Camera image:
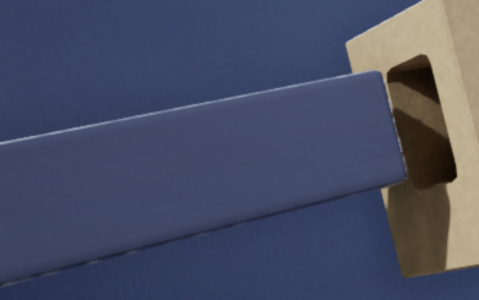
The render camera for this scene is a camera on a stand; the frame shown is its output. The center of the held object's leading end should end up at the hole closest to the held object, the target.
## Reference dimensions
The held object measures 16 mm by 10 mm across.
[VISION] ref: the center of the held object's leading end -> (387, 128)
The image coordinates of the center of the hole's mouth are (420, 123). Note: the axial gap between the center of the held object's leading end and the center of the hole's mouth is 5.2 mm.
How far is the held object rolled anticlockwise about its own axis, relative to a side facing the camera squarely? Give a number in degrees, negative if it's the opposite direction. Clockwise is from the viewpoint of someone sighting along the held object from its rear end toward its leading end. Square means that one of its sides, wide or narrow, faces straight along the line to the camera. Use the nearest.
4
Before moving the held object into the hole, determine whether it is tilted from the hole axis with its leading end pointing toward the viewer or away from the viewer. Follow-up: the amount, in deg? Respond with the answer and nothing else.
Toward, 13°
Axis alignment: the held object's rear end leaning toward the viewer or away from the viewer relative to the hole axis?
Away
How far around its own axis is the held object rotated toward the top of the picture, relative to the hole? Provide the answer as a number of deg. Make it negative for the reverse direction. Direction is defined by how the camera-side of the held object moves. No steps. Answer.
-1
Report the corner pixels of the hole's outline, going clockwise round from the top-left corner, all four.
(384, 71), (427, 50), (459, 179), (414, 192)
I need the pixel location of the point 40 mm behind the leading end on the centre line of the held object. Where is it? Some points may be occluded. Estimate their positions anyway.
(65, 201)
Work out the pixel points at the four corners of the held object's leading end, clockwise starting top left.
(364, 78), (382, 66), (411, 180), (391, 186)
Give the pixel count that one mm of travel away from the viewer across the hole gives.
3.8
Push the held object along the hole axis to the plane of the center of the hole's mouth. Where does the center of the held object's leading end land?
(419, 121)
